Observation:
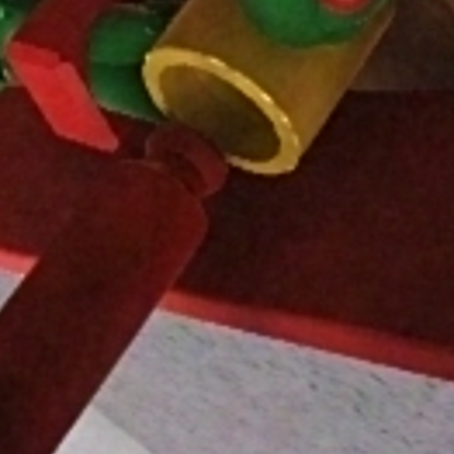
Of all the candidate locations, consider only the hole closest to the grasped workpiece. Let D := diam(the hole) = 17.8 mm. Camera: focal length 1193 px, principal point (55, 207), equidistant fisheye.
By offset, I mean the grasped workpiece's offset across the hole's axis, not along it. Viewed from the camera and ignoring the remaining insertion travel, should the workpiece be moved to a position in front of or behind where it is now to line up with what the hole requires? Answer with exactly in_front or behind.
in_front

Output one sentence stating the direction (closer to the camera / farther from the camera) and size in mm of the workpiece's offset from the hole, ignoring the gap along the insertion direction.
The workpiece is 11.7 mm farther from the camera.

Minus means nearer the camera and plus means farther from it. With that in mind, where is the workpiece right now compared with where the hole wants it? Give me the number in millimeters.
+11.7 mm

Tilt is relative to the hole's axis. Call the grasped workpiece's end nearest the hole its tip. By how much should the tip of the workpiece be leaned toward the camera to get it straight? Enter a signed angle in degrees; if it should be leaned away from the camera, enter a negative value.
8.0°
